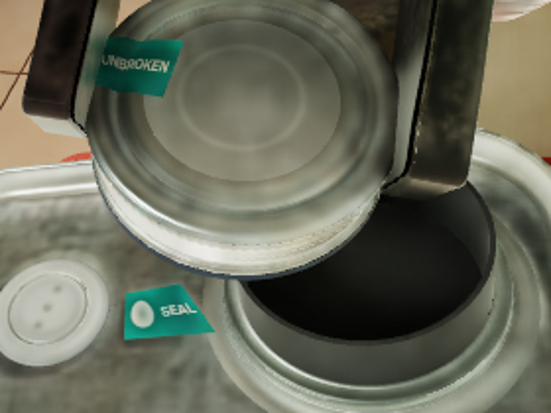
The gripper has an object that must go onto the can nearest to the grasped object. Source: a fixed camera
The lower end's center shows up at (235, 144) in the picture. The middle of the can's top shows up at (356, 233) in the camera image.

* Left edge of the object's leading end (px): (91, 153)
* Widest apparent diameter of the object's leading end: 295 px
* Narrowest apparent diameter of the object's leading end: 249 px
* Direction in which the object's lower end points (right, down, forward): [0.08, 0.53, 0.84]
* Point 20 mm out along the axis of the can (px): (348, 142)
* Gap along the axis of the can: 14.9 mm
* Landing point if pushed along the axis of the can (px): (249, 208)
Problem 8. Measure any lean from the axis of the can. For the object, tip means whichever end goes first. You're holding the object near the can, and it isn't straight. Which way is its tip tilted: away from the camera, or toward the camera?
away
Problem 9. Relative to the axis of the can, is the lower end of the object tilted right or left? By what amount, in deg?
Left, 10°
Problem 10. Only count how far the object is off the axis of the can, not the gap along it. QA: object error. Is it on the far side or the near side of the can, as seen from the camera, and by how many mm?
Far side, 7.6 mm
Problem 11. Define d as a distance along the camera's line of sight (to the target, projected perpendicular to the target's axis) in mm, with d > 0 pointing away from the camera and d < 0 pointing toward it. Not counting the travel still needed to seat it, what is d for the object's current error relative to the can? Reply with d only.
7.6
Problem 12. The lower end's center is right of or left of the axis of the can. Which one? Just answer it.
Left
